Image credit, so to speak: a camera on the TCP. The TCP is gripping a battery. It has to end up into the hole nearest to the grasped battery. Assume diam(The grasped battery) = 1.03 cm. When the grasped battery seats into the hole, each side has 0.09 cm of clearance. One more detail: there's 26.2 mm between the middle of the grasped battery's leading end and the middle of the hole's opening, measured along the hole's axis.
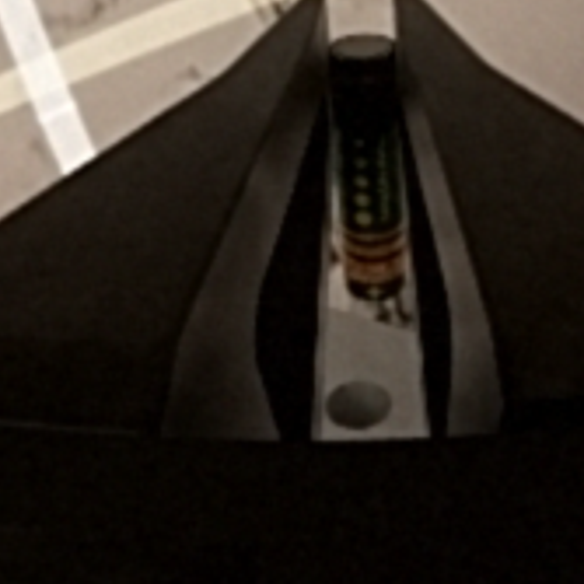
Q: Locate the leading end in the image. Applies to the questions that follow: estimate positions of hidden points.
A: (376, 286)

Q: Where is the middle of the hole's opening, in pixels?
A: (358, 404)

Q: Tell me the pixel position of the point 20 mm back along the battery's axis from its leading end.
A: (370, 184)

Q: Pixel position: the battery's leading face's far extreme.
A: (374, 265)

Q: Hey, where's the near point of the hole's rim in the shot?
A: (359, 429)

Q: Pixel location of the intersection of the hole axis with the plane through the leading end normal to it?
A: (349, 296)

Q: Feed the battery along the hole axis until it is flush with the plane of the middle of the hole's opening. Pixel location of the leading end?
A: (382, 394)

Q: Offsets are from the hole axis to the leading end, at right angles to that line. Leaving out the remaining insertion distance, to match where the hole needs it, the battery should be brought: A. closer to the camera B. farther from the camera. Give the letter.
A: A

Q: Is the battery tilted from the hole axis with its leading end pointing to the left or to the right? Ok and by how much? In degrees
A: 0°

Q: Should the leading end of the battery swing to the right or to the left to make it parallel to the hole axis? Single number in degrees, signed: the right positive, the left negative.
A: 0
